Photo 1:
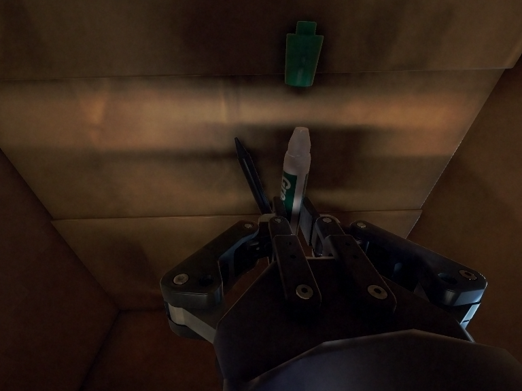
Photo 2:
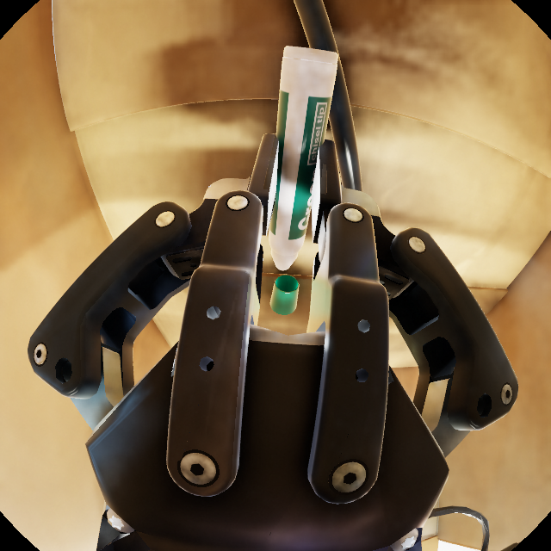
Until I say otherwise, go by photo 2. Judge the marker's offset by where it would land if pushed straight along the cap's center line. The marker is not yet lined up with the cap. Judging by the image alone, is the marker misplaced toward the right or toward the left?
Toward the left
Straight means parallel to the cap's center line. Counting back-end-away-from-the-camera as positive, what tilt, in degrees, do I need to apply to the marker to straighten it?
6 degrees
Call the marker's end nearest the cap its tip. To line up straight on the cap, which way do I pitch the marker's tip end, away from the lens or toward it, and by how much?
Toward the lens, 6°
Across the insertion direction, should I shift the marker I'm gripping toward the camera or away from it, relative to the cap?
I should shift it away from the camera.
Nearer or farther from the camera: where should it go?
farther
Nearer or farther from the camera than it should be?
nearer
